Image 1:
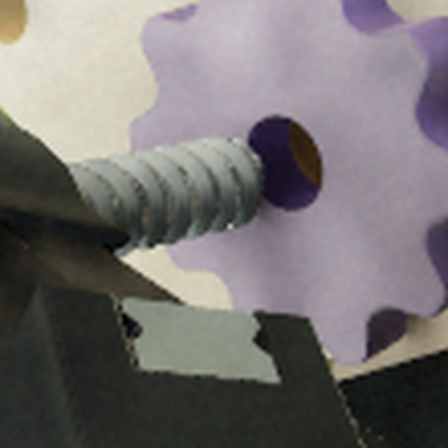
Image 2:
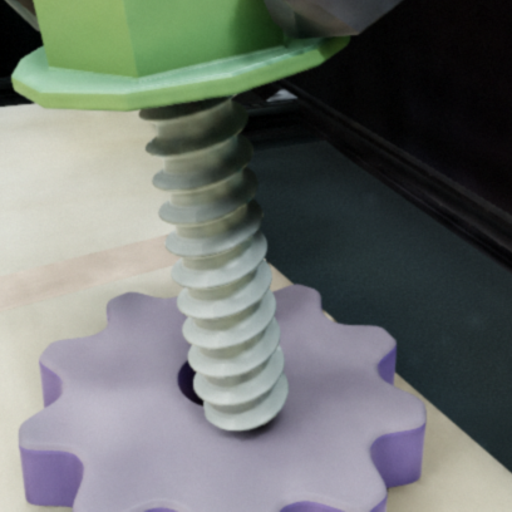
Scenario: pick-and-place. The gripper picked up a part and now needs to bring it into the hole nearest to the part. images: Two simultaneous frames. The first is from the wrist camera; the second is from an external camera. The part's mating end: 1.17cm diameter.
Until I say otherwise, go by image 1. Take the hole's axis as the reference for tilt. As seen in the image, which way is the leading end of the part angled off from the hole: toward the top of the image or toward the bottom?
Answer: bottom
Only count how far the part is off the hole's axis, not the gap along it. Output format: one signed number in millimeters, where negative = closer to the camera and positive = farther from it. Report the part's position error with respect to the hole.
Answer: 7
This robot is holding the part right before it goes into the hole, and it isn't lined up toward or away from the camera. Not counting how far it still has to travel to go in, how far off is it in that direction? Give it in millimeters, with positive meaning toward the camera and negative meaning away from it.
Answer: -7 mm
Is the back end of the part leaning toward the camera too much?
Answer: Yes
